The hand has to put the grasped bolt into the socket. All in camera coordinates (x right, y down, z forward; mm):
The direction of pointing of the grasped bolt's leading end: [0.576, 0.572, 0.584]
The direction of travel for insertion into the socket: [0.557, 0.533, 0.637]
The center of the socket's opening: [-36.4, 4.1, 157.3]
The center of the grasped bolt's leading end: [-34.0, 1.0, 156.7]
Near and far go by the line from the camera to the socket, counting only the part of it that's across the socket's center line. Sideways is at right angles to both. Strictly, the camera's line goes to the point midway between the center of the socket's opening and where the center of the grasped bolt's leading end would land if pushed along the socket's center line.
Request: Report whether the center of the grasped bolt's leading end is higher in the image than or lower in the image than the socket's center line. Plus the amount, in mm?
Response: higher, 4 mm
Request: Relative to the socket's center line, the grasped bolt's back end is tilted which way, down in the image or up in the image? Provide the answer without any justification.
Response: up
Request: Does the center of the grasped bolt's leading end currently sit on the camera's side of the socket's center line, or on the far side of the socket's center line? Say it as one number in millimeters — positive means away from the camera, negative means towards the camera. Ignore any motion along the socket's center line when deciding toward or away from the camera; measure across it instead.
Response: -1
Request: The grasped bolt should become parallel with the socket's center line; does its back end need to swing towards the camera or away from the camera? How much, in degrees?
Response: towards, 4°
